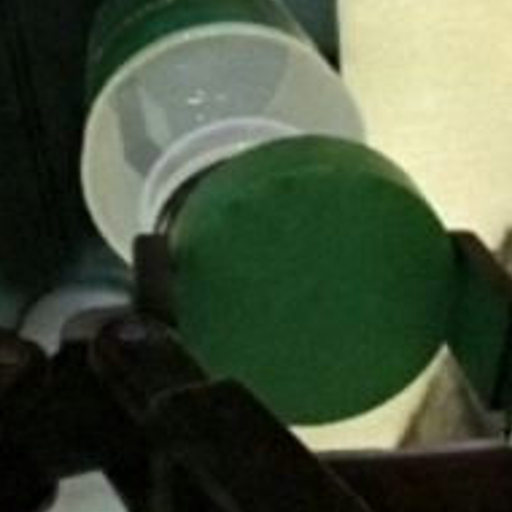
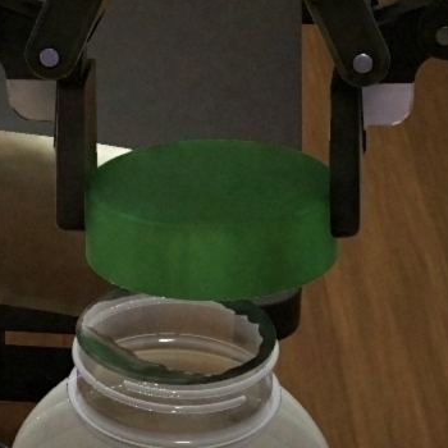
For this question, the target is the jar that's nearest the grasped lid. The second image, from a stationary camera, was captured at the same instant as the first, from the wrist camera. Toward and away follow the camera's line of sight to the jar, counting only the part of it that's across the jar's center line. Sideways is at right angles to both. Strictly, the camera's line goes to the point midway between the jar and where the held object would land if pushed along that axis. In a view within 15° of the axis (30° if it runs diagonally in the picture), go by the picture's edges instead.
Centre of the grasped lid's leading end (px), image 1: [303, 267]
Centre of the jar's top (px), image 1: [252, 247]
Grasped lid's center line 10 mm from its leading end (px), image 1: [311, 290]
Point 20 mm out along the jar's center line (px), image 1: [267, 295]
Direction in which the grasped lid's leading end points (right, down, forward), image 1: [0.00, -0.42, 0.91]
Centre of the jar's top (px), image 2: [175, 328]
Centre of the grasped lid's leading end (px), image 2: [211, 251]
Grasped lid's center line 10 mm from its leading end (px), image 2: [211, 212]
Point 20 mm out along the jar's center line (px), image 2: [177, 256]
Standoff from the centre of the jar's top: 19 mm
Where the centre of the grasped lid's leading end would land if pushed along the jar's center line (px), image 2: [209, 318]
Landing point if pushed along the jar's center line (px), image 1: [286, 223]
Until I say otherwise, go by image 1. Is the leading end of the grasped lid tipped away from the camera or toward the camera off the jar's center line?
Away
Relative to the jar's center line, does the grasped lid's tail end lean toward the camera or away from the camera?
Toward
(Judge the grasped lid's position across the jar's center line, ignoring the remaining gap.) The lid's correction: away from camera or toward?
Away from the camera.
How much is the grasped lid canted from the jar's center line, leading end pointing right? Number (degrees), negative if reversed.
1
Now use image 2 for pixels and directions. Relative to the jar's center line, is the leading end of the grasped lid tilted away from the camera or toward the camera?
Toward
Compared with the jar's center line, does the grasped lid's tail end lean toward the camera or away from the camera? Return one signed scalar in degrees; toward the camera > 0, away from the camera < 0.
-7
